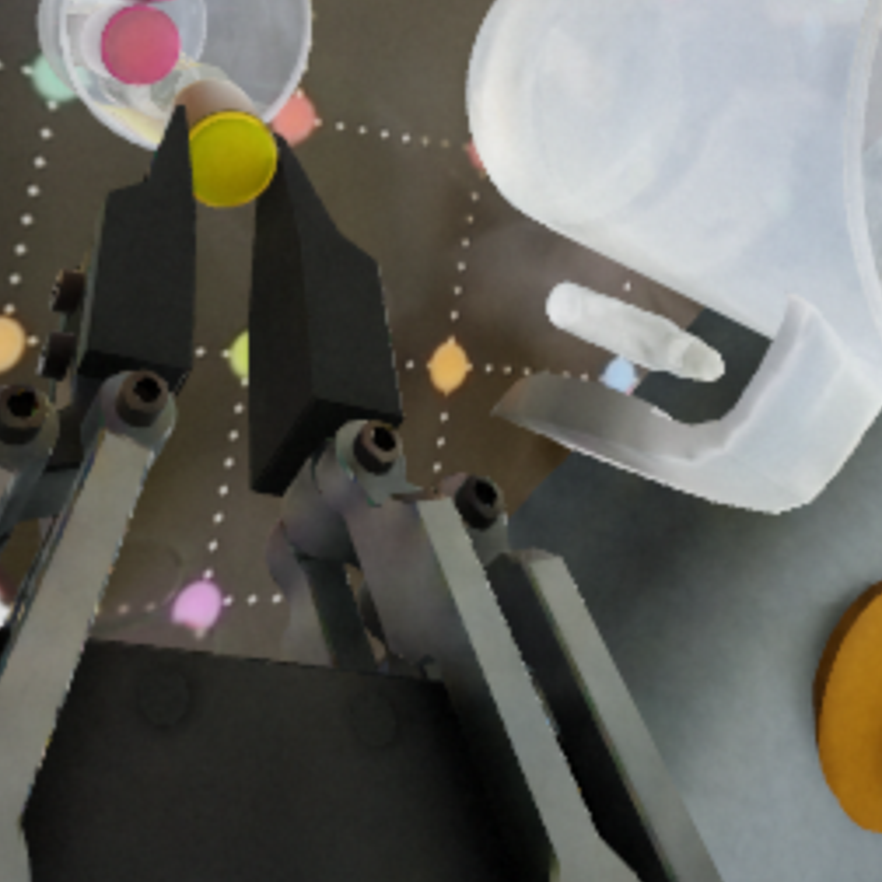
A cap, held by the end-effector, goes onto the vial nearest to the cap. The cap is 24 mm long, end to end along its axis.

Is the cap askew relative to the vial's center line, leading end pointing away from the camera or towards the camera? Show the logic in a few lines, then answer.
Leading end at [210, 122]
20 mm back along its center line: [225, 154]
If it were straight, that would be at [246, 133]
The difference has a component of 12.6 px towards the camera
At about 5.59 px/mm, that's 12.6 / 5.59 = 2.3 mm
Its back end leans asin(2.3 / 20) = 7° that way, so its leading end points away from the camera
Final answer: away
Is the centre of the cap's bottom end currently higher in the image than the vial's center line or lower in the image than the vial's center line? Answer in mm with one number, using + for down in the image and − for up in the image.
+5.1
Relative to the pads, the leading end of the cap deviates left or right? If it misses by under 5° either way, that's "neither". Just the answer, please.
neither
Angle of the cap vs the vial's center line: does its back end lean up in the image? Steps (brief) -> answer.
Leading end at [210, 122]
20 mm back along its center line: [225, 154]
If it were straight, that would be at [246, 133]
The difference has a component of 25.0 px down in the image
At about 6.04 px/mm, that's 25.0 / 6.04 = 4.1 mm
Its back end leans asin(4.1 / 20) = 12° that way, so its leading end points up in the image
Final answer: no
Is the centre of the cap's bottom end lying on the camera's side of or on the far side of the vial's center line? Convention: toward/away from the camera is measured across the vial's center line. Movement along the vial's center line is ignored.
camera's side
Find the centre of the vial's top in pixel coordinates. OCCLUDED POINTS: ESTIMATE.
[204, 93]
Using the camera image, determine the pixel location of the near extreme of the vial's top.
[176, 86]
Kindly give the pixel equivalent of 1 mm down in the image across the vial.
4.8
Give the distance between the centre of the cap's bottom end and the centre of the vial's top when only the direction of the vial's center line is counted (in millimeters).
22.1 mm
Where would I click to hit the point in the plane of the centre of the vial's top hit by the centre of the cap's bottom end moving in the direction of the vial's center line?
[177, 112]
